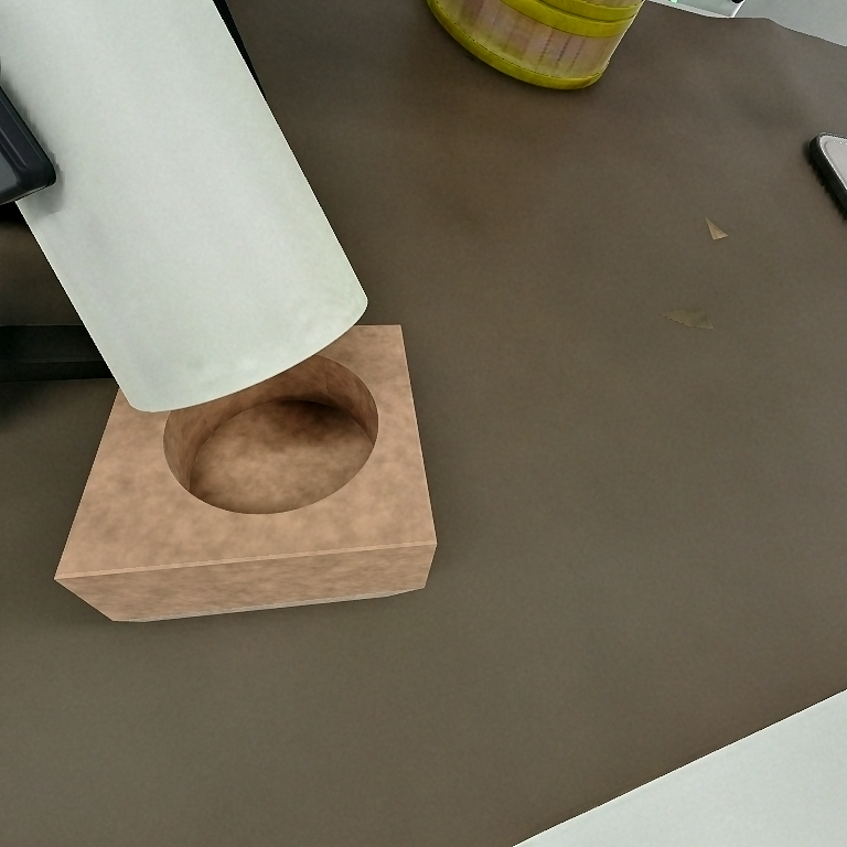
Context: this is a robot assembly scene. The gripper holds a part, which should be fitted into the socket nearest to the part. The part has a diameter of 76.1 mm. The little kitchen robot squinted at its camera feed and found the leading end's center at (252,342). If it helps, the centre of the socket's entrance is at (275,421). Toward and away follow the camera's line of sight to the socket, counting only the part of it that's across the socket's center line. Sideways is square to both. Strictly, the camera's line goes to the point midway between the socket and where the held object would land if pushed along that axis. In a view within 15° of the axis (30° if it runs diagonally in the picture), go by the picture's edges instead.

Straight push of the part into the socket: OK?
Not yet. Swing the part's tail end 14° right and 26° towards the camera, pivoting on its leading end. Shift the part 3.6 mm away from the camera. Then slide it straight in.

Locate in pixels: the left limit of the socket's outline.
(163,445)

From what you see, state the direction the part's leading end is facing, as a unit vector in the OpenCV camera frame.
[0.30, 0.81, 0.51]

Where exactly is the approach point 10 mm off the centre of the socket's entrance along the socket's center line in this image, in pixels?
(271,404)

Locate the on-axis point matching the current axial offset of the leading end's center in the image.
(254,334)

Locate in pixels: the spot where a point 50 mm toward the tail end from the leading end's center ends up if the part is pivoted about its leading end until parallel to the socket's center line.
(212,177)

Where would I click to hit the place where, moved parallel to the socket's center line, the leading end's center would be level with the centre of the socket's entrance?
(274,429)

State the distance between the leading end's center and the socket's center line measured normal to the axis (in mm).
3.8 mm
